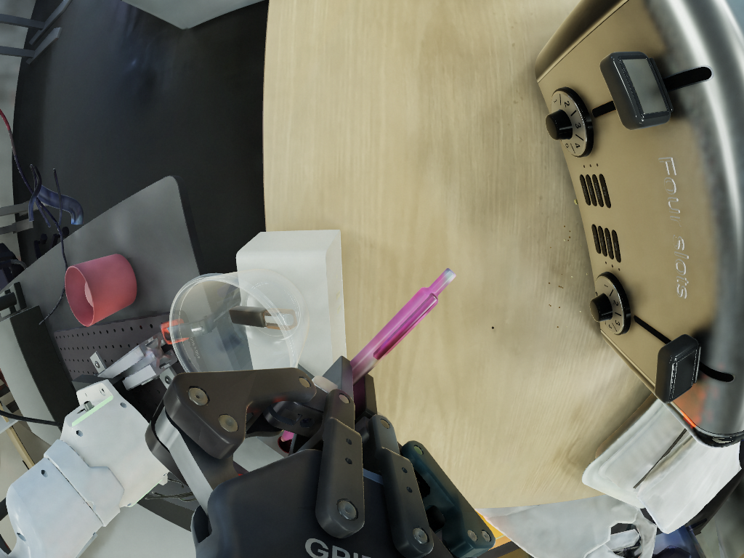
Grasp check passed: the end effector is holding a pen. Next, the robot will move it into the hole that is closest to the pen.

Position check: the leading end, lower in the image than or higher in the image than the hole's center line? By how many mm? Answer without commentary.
Higher, 4.0 mm
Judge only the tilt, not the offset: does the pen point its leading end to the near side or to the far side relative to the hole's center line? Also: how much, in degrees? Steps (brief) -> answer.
Leading end at (282, 440)
50 mm back along its center line: (329, 396)
If it were straight, that would be at (328, 401)
The difference has a component of 4.4 px to the far side
At about 1.12 px/mm, that's 4.4 / 1.12 = 3.9 mm
Its rear end leans asin(3.9 / 50) = 4° that way, so its leading end points to the near side
Answer: Near side, 4°
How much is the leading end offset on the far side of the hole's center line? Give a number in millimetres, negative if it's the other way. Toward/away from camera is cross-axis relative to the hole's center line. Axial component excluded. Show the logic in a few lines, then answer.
Leading end at (282, 440), hole at (286, 444)
Gap along the axis ≈ 3.4 mm
Pushed straight in, it lands at (279, 442)
Its miss has a component of 3.7 px to the near side
Scale that way ≈ 1.14 px/mm
Offset = 3.7 / 1.14 = 3.2 mm
Answer: -3.2
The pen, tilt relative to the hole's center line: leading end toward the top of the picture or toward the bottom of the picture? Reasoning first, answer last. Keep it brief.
Leading end at (282, 440)
50 mm back along its center line: (329, 396)
If it were straight, that would be at (328, 401)
The difference has a component of 3.3 px toward the top of the picture
At about 1.83 px/mm, that's 3.3 / 1.83 = 1.8 mm
Its rear end leans asin(1.8 / 50) = 2° that way, so its leading end points toward the bottom of the picture
Answer: Down
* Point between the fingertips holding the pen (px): (344, 379)
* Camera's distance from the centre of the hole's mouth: 21.8 cm
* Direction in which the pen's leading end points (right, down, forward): [-0.65, 0.72, 0.23]
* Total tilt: 5°
